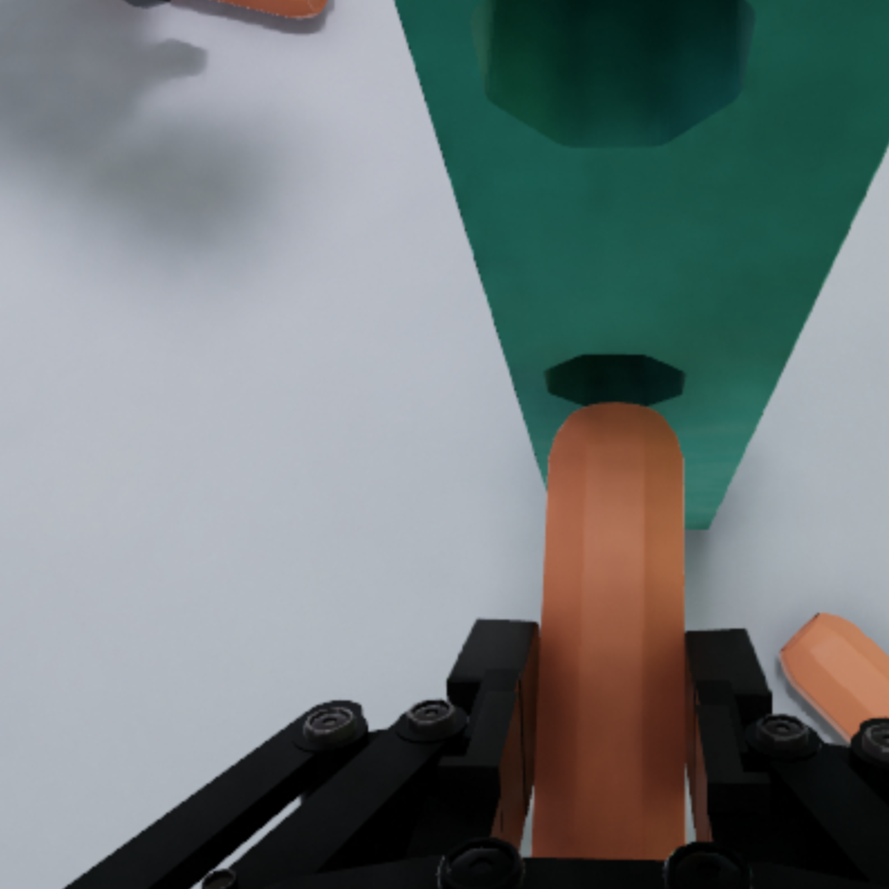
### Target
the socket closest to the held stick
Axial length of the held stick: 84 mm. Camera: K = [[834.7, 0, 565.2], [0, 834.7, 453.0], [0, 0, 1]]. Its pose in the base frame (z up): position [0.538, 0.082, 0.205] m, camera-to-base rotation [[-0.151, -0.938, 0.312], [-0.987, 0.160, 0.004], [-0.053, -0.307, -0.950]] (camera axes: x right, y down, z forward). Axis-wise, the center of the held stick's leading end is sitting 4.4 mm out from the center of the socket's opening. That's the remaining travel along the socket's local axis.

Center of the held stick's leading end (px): [616, 418]
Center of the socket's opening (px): [614, 383]
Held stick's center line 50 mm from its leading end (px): [609, 788]
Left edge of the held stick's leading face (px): [563, 417]
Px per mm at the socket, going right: 7.0
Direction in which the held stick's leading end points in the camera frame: [0.04, -0.95, 0.30]
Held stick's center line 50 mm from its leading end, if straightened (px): [608, 788]
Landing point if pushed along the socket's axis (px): [617, 390]

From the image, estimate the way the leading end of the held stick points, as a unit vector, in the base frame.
[0.98, -0.19, 0.01]

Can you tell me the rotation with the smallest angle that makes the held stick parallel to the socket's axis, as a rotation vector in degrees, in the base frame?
[0, 0, 0]

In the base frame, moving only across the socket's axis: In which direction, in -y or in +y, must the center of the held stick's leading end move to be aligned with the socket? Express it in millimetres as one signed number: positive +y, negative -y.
0

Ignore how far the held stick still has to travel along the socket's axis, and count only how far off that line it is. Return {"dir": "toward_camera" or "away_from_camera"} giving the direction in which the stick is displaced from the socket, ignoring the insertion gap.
{"dir": "away_from_camera"}
